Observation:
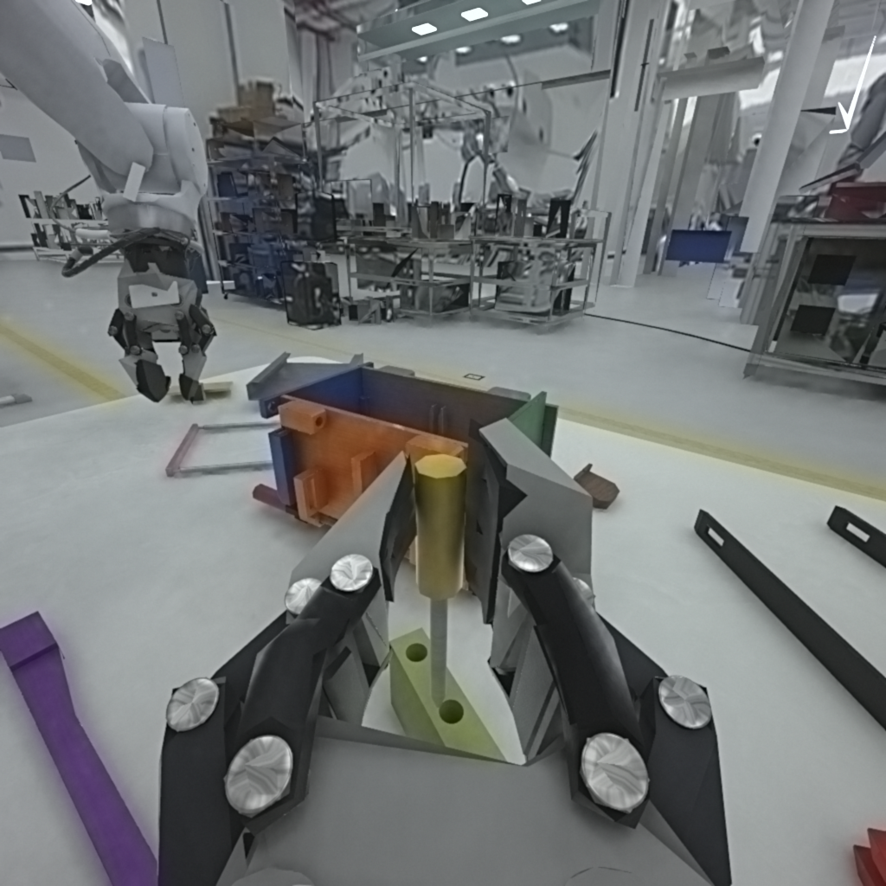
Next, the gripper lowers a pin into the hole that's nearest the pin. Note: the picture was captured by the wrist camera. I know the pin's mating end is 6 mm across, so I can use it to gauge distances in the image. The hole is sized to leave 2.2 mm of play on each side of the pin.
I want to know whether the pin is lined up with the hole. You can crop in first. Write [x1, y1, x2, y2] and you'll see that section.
[350, 620, 510, 780]
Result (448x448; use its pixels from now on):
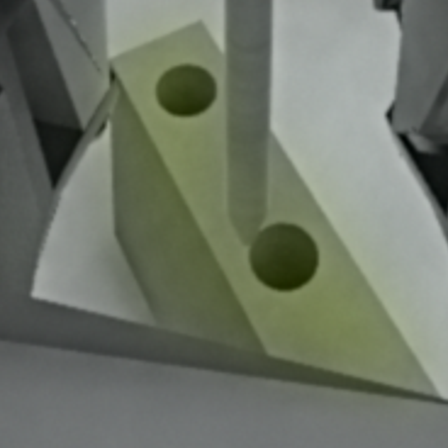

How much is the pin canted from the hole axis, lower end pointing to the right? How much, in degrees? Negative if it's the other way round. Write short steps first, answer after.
Lower end at (246, 240)
30 mm back along its center line: (248, 83)
If it were straight, that would be at (251, 87)
The difference has a component of 4.0 px to the left
At about 7.94 px/mm, that's 4.0 / 7.94 = 0.5 mm
Its upper end leans asin(0.5 / 30) = 1° that way, so its lower end points to the right
Answer: 1

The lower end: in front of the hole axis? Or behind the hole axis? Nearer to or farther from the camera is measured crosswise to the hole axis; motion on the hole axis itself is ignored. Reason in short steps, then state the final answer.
Lower end at (246, 240), hole at (283, 256)
Gap along the axis ≈ 13.2 mm
Pushed straight in, it lands at (244, 300)
Its miss has a component of 47.0 px toward the viewer
Scale that way ≈ 6.93 px/mm
Offset = 47.0 / 6.93 = 6.8 mm
Answer: In front

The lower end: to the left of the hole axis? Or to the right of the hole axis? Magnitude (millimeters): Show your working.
Lower end at (246, 240), hole at (283, 256)
Gap along the axis ≈ 13.2 mm
Pushed straight in, it lands at (244, 300)
Its miss has a component of 37.4 px to the left
Scale that way ≈ 6.99 px/mm
Offset = 37.4 / 6.99 = 5.4 mm
Answer: 5.4 mm left

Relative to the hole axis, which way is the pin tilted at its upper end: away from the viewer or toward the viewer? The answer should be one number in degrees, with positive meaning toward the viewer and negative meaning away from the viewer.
-1

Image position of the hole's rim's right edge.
(319, 258)

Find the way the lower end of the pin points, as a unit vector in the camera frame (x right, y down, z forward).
[-0.01, 0.91, 0.42]

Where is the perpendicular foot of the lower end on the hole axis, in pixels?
(287, 196)

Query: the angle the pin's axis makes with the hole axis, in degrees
1
